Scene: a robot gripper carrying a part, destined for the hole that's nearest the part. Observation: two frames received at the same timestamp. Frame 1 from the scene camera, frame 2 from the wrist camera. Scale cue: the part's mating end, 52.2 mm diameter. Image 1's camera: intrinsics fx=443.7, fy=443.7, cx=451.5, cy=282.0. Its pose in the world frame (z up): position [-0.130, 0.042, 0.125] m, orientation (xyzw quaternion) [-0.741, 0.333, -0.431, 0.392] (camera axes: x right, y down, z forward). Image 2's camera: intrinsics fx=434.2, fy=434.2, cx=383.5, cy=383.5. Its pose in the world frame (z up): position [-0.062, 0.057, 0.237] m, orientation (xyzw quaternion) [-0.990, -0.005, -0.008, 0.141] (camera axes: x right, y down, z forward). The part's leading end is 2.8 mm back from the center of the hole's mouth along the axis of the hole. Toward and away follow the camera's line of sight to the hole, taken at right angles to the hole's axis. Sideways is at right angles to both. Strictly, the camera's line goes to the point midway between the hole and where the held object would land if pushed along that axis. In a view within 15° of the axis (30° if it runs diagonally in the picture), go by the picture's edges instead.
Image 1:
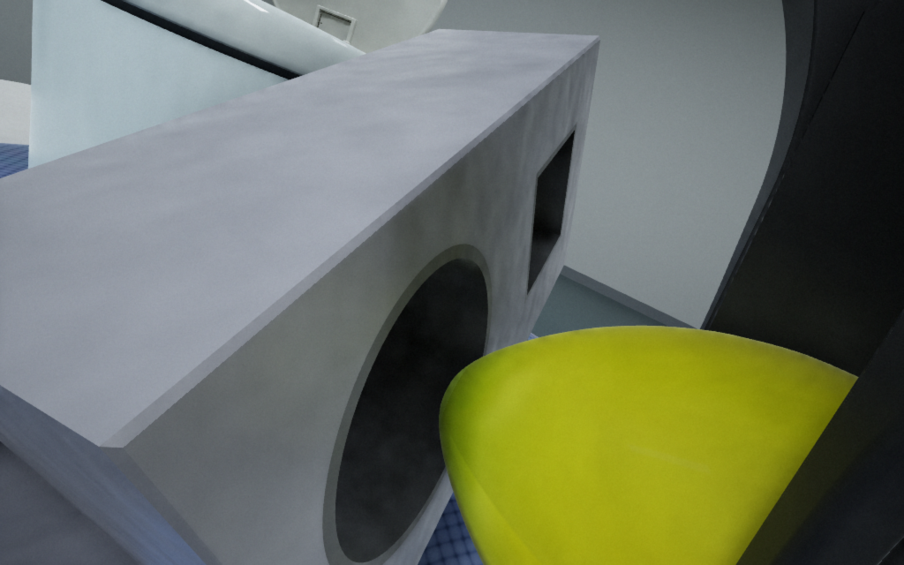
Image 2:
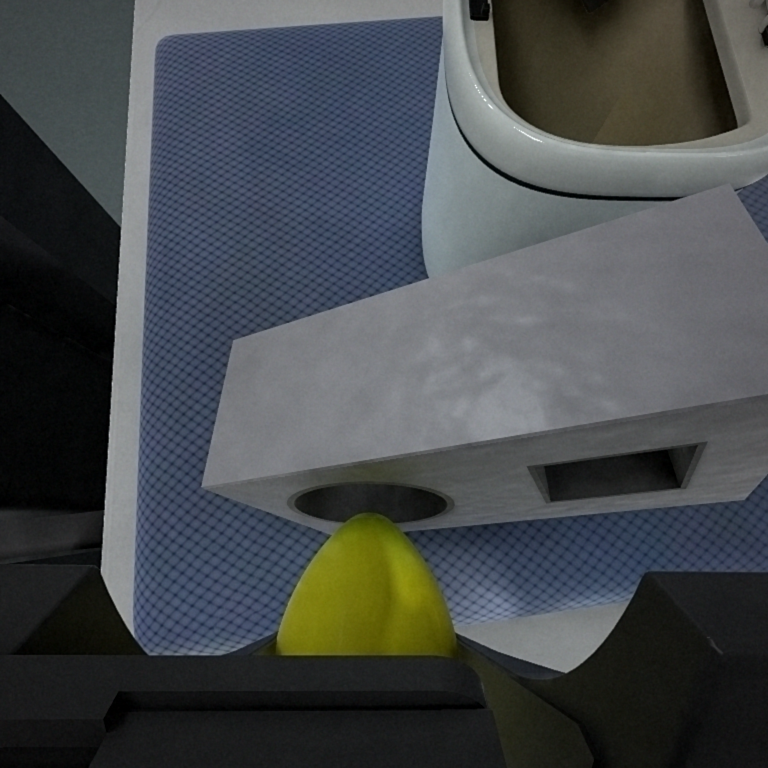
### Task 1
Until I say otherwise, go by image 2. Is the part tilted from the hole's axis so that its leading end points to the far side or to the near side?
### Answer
Near side
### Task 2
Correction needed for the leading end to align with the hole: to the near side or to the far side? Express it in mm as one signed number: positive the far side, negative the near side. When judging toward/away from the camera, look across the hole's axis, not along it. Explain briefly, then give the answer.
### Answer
Image 2: leading end at (369, 512), hole at (371, 507)
Image 1: leading end at (448, 390), hole at (431, 402)
Let g be the gap along the axis, d the offset away from image 2's camera, and s the offset to the right in image 2
s ≈ -0.4 mm
In image 2 it looks 1.8 mm out along the axis: 0.97 g + 0.25 d = 1.8
In image 1 it looks -2.9 mm across the axis (down is positive): 0.86 d - 0.5 s = -2.9
Solving: g = 2.8 mm, d = -3.6 mm
Answer: +3.6
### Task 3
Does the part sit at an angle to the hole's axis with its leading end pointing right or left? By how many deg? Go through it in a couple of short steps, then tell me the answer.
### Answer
Leading end at (369, 512)
30 mm back along its center line: (367, 612)
If it were straight, that would be at (367, 612)
The difference has a component of 0.8 px left
At about 3.25 px/mm, that's 0.8 / 3.25 = 0.2 mm
Its tail end leans asin(0.2 / 30) = 0° that way
Answer: 0°
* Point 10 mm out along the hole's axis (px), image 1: (483, 422)
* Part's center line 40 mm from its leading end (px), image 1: (687, 520)
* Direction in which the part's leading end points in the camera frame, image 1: [-0.86, -0.39, 0.33]
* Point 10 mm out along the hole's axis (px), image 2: (370, 536)
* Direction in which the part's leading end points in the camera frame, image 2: [0.02, -0.93, 0.37]
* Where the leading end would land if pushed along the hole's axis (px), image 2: (369, 504)
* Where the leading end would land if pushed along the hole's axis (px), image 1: (433, 384)
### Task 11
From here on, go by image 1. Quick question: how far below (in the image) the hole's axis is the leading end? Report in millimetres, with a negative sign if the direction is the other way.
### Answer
-3.0
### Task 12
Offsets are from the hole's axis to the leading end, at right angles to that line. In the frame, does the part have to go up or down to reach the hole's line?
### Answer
It has to go down in the frame.
